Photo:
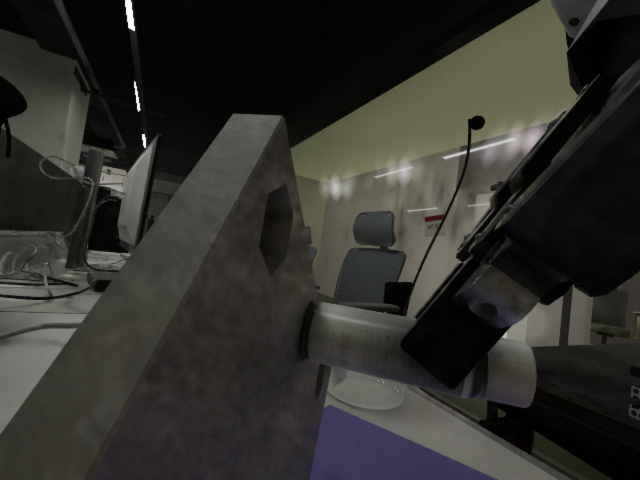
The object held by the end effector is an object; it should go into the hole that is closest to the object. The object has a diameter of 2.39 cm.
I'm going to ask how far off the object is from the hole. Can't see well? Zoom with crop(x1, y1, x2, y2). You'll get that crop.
crop(230, 130, 570, 470)
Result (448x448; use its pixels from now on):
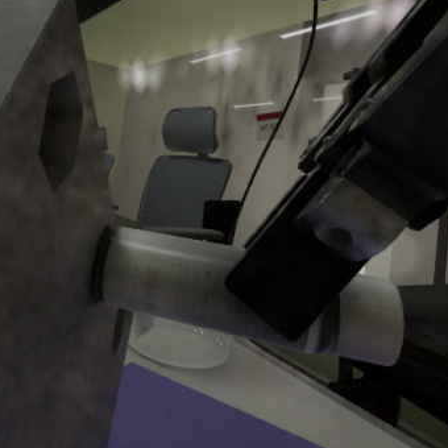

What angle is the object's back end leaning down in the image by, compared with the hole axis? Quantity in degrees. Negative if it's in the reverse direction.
1

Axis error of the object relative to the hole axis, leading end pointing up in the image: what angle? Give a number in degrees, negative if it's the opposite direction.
1

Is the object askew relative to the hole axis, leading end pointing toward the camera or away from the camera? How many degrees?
6 degrees away
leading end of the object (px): (107, 263)
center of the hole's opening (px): (101, 264)
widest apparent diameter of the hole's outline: 83 px
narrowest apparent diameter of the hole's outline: 16 px
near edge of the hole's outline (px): (93, 262)
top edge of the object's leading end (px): (115, 226)
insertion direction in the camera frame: [-0.97, -0.12, 0.21]
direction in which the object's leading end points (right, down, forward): [-0.94, -0.11, 0.32]
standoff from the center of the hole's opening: 1.8 mm
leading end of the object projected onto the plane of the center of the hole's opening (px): (102, 262)
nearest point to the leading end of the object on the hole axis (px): (107, 265)
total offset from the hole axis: 0.6 mm
